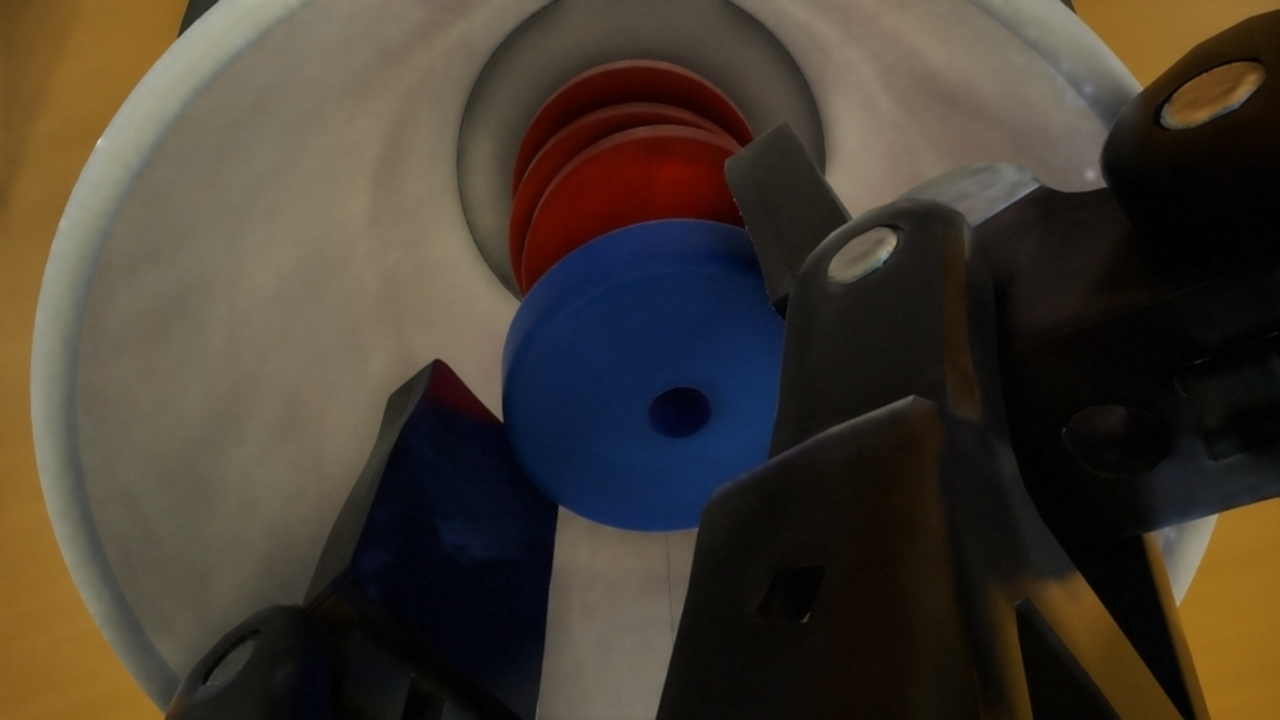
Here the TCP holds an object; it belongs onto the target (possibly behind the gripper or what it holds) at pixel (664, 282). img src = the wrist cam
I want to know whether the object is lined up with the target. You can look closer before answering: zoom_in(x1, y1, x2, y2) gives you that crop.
zoom_in(420, 0, 1080, 660)
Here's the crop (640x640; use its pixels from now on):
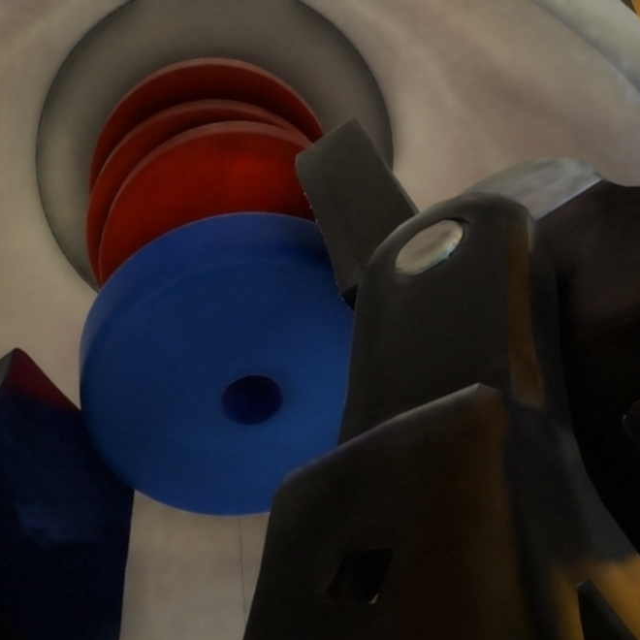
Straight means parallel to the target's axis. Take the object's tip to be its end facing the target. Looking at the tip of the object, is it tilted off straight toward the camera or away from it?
Toward
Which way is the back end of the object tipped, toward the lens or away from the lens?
Away from the lens
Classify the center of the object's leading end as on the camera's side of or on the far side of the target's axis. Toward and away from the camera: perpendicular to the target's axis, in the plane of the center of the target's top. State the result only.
Far side
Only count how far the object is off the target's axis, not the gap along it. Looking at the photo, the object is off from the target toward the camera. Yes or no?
No
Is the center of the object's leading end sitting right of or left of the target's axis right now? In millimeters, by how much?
0.1 mm left
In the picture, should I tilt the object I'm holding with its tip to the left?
No
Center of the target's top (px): (237, 273)
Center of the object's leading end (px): (239, 348)
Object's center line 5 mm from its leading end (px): (245, 374)
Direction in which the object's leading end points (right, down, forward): [-0.12, -0.58, 0.81]
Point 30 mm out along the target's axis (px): (241, 369)
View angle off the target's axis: 20 degrees
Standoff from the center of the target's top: 19.4 mm
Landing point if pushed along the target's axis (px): (236, 289)
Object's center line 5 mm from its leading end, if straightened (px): (239, 366)
